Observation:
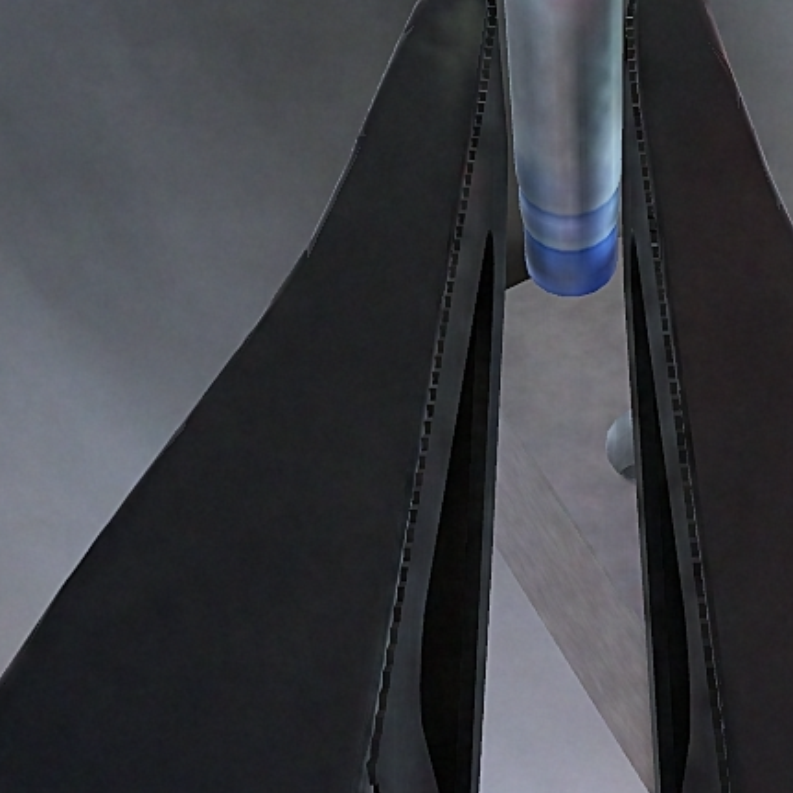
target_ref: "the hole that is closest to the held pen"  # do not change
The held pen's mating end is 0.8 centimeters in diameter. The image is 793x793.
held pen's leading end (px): (571, 263)
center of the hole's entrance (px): (652, 444)
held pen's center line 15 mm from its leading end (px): (568, 147)
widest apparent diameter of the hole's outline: 95 px
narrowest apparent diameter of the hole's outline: 80 px
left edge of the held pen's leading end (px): (526, 264)
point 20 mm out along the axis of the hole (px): (655, 325)
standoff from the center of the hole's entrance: 35.2 mm
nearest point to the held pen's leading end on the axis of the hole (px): (658, 221)
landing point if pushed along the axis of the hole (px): (578, 485)

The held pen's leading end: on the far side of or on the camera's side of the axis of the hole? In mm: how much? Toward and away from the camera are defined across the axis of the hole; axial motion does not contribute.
4.5 mm to the camera's side

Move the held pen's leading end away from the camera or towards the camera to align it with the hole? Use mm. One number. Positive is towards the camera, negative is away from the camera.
-4.5

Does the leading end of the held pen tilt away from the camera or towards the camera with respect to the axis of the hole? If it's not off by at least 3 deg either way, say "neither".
neither
